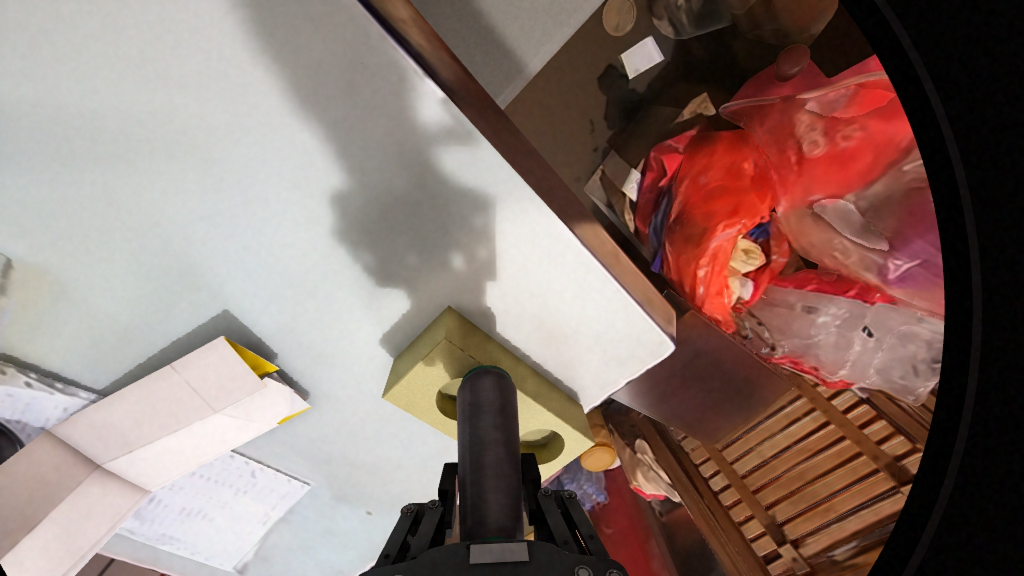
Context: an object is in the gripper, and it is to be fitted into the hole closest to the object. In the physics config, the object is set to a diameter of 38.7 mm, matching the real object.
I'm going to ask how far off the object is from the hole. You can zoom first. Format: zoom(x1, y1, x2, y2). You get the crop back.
zoom(370, 296, 650, 576)
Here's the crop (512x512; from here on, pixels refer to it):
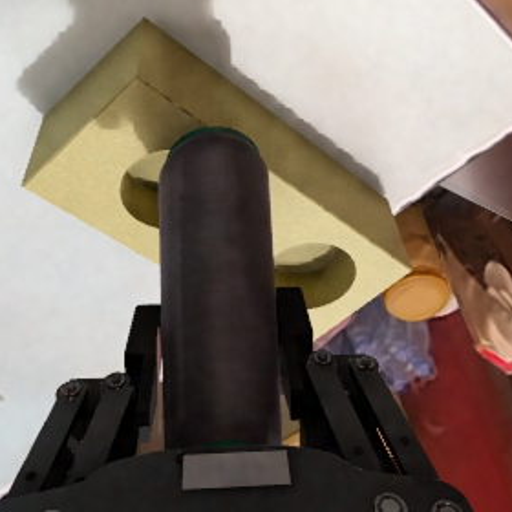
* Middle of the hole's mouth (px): (173, 191)
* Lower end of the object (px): (213, 164)
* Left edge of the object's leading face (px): (165, 166)
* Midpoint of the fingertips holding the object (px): (219, 321)
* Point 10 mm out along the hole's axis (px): (173, 211)
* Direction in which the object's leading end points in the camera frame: [-0.09, -0.43, 0.90]
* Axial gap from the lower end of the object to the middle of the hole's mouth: 0.0014 m
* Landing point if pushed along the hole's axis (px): (213, 162)
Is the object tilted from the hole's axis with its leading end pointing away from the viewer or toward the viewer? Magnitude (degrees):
Away, 1°
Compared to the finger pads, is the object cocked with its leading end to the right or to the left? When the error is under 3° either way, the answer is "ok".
ok
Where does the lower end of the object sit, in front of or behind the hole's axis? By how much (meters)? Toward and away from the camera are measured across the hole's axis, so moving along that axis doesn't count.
In front, 0.0135 m
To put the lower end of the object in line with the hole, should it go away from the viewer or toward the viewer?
Away
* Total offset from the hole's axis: 0.0198 m
